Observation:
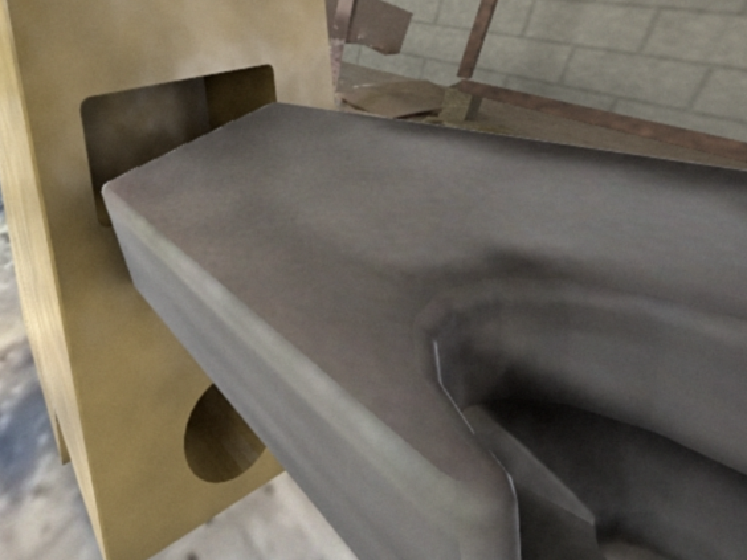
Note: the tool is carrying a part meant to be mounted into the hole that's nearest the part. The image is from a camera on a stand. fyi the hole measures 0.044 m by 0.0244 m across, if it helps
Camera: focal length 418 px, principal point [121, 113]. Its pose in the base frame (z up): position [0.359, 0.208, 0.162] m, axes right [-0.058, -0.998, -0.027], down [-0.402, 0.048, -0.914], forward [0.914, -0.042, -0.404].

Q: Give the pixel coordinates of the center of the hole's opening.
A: [192, 140]
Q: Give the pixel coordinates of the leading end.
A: [201, 188]
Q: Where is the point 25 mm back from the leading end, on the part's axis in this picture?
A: [300, 237]
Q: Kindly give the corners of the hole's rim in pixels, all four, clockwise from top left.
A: [77, 98], [272, 63], [285, 172], [99, 230]
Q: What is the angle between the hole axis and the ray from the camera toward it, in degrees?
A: 32
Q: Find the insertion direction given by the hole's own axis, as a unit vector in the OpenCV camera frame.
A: [-0.38, -0.05, 0.92]
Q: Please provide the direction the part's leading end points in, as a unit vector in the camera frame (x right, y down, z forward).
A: [-0.39, -0.12, 0.91]
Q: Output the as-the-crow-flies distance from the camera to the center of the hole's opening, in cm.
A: 8.4 cm
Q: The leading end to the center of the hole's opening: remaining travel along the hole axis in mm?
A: 1.3 mm
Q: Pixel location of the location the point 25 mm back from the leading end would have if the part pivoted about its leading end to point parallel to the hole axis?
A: [298, 226]
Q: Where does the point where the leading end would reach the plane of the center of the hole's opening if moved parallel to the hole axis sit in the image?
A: [198, 187]
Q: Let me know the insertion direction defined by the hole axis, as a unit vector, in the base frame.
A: [0.89, 0.34, -0.32]
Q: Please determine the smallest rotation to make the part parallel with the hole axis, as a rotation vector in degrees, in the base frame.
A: [-1, 4, 0]
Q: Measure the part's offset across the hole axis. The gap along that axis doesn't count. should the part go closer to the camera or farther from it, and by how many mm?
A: closer to the camera, 4.2 mm
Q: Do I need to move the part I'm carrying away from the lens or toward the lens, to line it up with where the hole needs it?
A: I need to move it toward the lens.
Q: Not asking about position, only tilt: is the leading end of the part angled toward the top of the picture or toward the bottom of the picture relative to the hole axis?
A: Up
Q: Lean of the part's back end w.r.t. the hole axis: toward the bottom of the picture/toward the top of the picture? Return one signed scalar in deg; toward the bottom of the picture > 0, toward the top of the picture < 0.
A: 3
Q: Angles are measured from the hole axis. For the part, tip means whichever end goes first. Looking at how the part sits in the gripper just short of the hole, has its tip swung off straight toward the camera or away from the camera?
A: Its tip has swung 2° toward the camera.
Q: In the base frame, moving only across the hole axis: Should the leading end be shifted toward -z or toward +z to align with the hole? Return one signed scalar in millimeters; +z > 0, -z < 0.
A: 9.2
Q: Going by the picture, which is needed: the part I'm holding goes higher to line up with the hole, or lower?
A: higher
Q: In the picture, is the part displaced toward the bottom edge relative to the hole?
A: Yes
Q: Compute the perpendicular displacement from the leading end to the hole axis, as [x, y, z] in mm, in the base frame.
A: [3.0, 0.8, 9.2]
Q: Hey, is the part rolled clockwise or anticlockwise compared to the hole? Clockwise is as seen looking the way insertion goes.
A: Anticlockwise
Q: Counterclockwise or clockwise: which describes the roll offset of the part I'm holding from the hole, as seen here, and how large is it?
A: Counterclockwise, 12°.
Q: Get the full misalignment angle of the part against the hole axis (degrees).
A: 4
